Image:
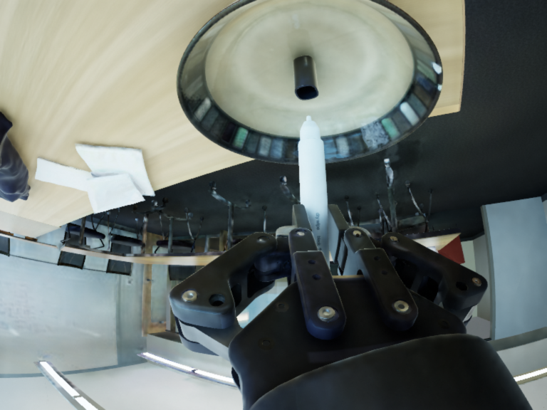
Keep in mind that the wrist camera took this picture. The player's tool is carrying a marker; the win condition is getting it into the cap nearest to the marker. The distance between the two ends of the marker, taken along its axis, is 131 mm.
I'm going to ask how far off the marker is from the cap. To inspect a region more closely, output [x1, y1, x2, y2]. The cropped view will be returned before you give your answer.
[250, 60, 360, 170]
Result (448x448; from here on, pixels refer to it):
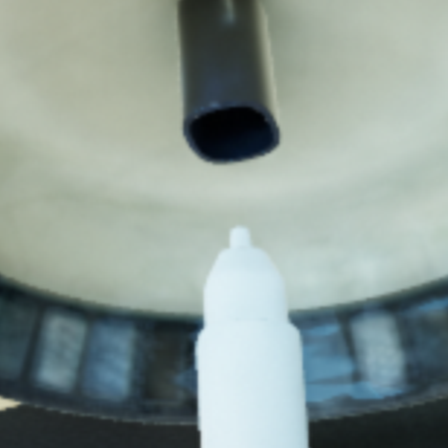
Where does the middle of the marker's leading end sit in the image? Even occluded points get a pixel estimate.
(239, 229)
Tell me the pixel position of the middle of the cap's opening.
(231, 133)
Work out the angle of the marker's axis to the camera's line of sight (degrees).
55
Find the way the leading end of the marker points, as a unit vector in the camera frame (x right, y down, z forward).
[0.00, -0.96, 0.28]
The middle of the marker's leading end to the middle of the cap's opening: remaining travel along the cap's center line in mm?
18.2 mm
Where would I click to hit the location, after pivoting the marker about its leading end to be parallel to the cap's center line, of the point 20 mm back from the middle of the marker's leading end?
(246, 318)
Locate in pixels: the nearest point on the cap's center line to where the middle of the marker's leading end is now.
(238, 207)
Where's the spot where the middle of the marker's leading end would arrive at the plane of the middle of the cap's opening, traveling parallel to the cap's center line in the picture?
(233, 156)
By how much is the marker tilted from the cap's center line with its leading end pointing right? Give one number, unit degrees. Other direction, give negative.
0
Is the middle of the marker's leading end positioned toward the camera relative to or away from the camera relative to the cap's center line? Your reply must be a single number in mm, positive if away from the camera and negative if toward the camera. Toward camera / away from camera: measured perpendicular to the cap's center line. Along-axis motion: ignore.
7.0
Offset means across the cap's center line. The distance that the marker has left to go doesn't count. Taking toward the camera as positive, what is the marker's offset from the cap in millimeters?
-7.0 mm
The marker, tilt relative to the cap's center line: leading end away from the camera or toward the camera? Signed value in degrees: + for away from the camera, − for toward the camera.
-1
